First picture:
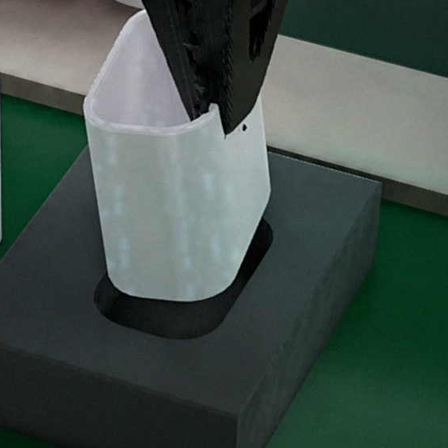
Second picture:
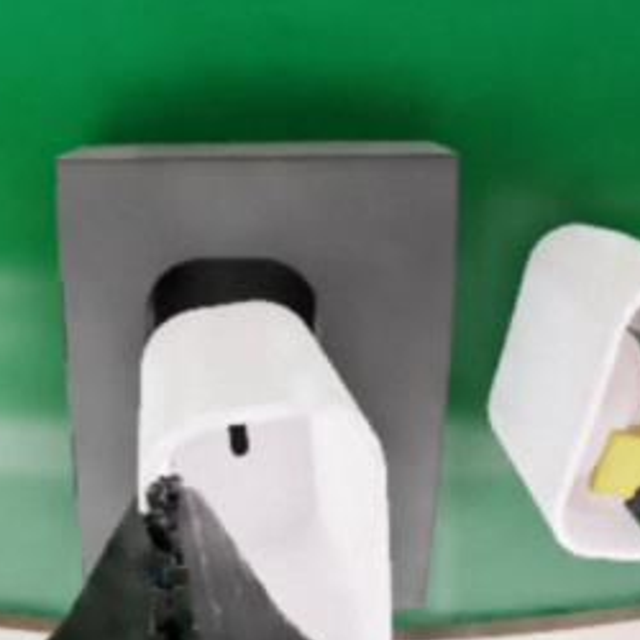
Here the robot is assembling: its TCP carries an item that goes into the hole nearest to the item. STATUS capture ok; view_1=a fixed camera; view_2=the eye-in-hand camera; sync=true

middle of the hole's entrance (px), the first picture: (184, 265)
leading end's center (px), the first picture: (190, 234)
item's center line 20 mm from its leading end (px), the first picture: (180, 155)
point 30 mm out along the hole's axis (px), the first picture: (189, 148)
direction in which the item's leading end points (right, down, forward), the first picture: [0.13, 0.80, 0.59]
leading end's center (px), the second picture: (238, 436)
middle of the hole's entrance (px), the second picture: (231, 394)
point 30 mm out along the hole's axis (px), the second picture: (221, 484)
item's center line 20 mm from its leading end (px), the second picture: (252, 495)
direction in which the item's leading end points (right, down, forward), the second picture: [-0.01, -0.13, 0.99]
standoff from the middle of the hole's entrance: 4 mm
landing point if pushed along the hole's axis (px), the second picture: (239, 427)
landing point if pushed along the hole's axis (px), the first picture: (190, 248)

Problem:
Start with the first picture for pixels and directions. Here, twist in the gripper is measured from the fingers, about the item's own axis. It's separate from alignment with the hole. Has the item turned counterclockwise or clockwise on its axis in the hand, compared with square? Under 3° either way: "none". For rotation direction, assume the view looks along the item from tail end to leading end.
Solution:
counterclockwise

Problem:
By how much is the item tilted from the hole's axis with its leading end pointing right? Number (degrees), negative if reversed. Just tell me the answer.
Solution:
8

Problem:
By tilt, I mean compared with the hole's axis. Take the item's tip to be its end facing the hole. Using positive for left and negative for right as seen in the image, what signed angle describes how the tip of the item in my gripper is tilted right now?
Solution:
-8°

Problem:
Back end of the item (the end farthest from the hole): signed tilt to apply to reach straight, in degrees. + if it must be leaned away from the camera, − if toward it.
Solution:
-2°

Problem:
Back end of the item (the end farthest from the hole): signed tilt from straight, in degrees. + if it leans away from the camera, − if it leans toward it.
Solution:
2°

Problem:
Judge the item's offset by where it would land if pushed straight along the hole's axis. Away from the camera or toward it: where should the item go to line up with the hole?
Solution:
Toward it

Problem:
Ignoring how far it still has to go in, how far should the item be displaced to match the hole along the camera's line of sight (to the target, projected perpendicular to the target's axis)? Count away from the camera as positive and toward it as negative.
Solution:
-6 mm

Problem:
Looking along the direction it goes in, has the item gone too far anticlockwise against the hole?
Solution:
Yes

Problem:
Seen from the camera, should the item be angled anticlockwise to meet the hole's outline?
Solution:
No

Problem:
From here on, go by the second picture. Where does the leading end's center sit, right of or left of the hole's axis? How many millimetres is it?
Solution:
2 mm right
